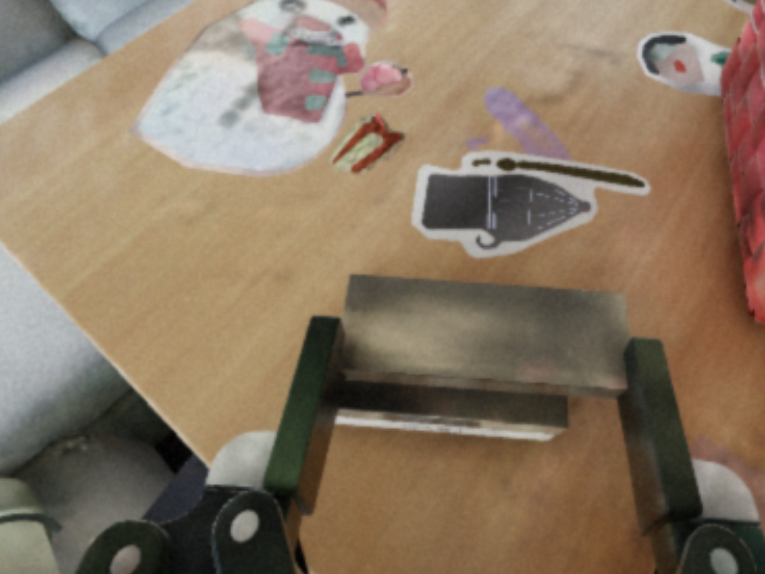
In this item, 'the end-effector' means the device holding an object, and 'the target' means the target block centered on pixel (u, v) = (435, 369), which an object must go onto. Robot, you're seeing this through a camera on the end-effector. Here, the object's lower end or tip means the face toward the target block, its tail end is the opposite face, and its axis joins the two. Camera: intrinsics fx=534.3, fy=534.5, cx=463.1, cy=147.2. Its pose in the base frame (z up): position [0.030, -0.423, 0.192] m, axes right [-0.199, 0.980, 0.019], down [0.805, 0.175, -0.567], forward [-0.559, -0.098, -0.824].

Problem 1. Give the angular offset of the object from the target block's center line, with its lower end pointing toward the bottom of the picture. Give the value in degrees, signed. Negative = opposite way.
-1

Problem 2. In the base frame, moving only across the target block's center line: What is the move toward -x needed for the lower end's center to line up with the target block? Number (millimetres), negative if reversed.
-8.2

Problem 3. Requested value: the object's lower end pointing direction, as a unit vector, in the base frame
[-0.02, -0.01, -1.00]

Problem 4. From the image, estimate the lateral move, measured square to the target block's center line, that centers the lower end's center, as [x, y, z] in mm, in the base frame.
[8.2, -11.6, 0.0]

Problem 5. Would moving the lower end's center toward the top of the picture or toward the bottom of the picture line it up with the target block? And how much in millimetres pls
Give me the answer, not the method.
5.7 mm down

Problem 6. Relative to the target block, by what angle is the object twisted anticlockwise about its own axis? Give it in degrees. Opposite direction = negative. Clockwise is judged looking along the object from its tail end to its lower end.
0

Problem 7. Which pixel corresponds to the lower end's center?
(482, 342)

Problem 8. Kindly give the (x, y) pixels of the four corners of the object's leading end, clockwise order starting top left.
(357, 290), (611, 308), (620, 400), (341, 379)

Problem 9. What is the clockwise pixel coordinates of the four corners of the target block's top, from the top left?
(315, 315), (566, 334), (569, 429), (294, 407)

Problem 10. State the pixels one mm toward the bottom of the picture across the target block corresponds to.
3.7

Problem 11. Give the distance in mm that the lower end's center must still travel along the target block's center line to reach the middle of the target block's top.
Can't tell exactly from nearly end-on: roughly 1 to 19 mm. A look from the side would help.

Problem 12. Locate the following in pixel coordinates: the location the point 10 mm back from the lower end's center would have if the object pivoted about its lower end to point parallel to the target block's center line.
(484, 332)

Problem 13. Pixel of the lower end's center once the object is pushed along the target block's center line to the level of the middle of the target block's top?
(481, 349)
